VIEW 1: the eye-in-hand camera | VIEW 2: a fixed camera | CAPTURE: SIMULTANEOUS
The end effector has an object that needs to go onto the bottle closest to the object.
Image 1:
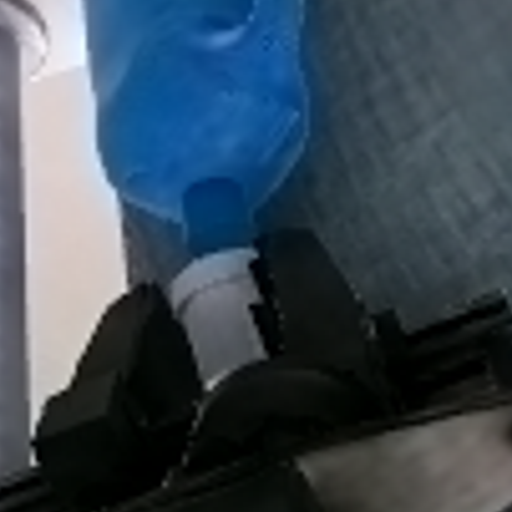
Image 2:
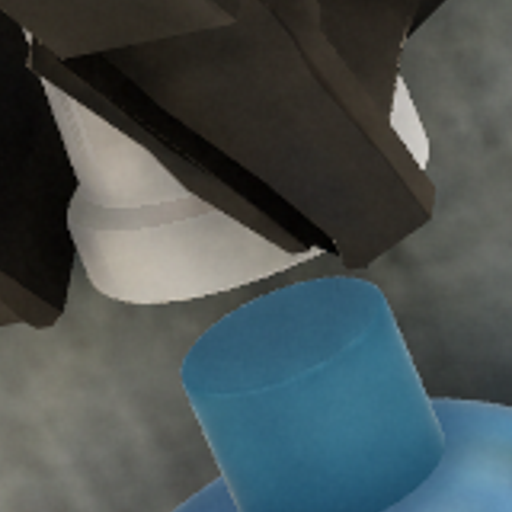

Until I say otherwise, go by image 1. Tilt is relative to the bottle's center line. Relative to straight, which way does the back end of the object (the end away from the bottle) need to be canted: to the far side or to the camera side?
Camera side

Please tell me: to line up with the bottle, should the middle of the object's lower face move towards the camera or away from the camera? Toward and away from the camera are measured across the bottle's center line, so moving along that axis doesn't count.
towards
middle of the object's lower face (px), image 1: (228, 279)
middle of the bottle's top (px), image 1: (221, 243)
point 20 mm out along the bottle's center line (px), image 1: (236, 323)
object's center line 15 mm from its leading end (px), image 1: (244, 342)
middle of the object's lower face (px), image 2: (261, 217)
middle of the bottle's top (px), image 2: (280, 333)
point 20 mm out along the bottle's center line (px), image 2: (175, 90)
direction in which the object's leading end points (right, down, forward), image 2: [0.35, 0.88, 0.33]
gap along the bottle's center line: 8.0 mm
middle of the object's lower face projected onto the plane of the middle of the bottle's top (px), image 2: (303, 312)
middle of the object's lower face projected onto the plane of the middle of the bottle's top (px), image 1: (223, 249)
